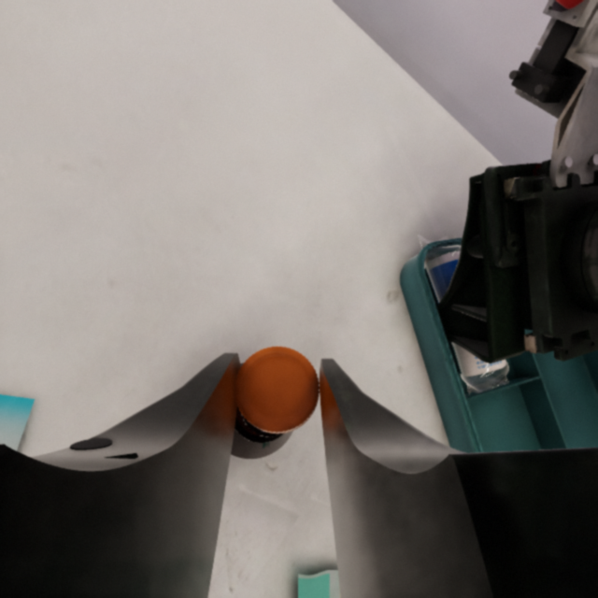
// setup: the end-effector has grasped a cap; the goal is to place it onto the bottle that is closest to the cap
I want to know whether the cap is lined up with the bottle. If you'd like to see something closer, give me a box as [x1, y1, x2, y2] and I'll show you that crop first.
[210, 310, 370, 470]
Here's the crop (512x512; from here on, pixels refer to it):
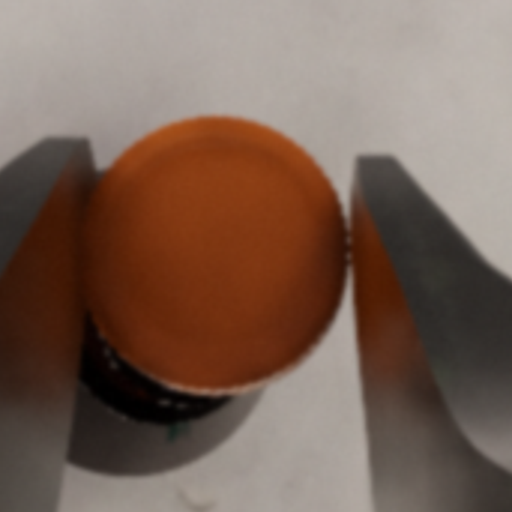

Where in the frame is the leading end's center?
[219, 262]

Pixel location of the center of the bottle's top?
[193, 307]

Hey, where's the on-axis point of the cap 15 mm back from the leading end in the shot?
[213, 249]

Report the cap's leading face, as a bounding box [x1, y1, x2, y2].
[92, 136, 346, 395]

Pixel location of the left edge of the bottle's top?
[99, 305]

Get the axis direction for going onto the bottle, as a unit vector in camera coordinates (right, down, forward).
[-0.30, 0.27, 0.92]

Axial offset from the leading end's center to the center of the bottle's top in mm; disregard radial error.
Hard to tell from nearly end-on: probably 6 to 25 mm. A look from the side would help.

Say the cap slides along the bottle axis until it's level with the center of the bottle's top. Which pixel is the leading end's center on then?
[181, 272]

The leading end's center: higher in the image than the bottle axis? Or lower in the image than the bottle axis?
Higher

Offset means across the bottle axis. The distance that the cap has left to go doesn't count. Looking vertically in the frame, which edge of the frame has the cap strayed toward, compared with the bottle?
The top edge

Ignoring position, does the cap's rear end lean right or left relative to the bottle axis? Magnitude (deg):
Left, 17 deg

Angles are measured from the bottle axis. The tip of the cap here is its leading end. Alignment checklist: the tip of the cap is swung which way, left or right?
right
